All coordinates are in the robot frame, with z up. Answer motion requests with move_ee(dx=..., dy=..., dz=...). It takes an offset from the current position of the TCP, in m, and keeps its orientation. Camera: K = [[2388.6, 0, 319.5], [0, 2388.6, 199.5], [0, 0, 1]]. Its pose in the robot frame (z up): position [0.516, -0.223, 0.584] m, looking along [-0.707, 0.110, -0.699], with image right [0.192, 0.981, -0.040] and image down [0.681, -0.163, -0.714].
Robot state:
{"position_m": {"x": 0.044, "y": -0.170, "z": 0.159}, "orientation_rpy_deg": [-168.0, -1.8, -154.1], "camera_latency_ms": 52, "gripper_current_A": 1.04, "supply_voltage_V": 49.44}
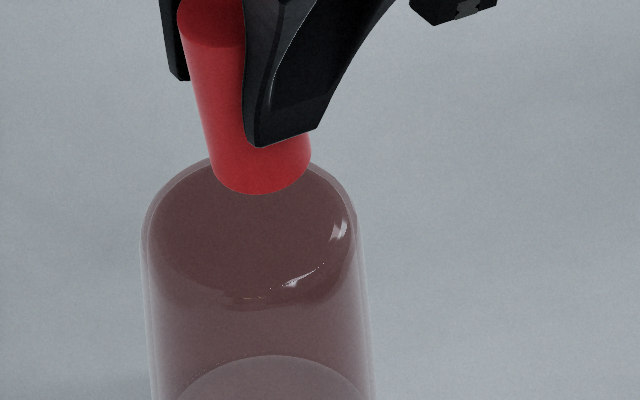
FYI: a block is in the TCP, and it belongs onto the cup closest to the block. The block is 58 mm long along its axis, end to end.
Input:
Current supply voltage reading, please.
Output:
49.44 V
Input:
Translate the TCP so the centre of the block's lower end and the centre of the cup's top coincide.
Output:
move_ee(dx=0.019, dy=-0.007, dz=-0.003)
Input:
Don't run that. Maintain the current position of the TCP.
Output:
move_ee(dx=0.000, dy=0.000, dz=0.000)
